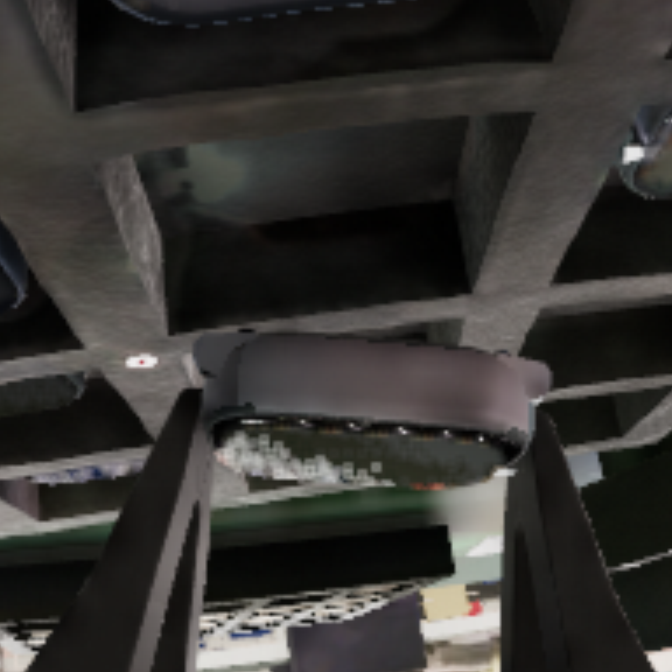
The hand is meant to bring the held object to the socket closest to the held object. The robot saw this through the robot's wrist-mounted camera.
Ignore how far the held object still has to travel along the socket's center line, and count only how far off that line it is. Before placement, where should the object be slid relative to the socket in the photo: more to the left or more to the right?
It should be slid more to the left.
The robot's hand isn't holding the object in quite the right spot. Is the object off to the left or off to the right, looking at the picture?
It's off to the right.
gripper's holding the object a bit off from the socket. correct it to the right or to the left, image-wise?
to the left
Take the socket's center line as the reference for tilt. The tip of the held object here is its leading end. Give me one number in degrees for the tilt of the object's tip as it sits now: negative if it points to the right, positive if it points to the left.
-12°
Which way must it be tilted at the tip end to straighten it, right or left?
left
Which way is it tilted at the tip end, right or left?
right
